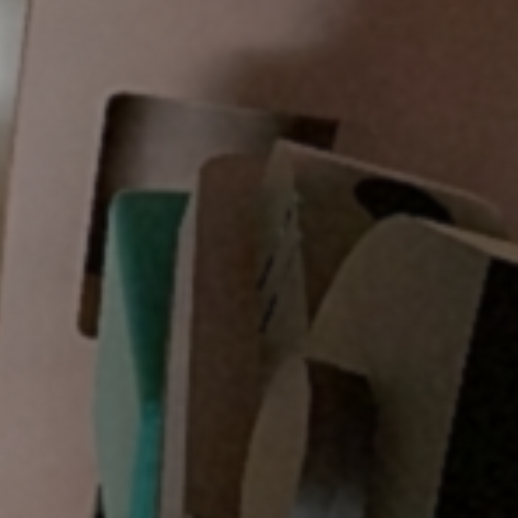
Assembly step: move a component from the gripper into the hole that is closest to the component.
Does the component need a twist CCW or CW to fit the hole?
It needs a 3° twist CW.

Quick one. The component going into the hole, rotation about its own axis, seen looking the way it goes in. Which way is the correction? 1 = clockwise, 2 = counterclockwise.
1

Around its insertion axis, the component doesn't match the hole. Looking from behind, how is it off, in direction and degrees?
Counter-clockwise by 3°

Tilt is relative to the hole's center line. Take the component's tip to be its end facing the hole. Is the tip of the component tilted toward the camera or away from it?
toward

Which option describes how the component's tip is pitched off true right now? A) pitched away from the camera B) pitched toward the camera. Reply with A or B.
B
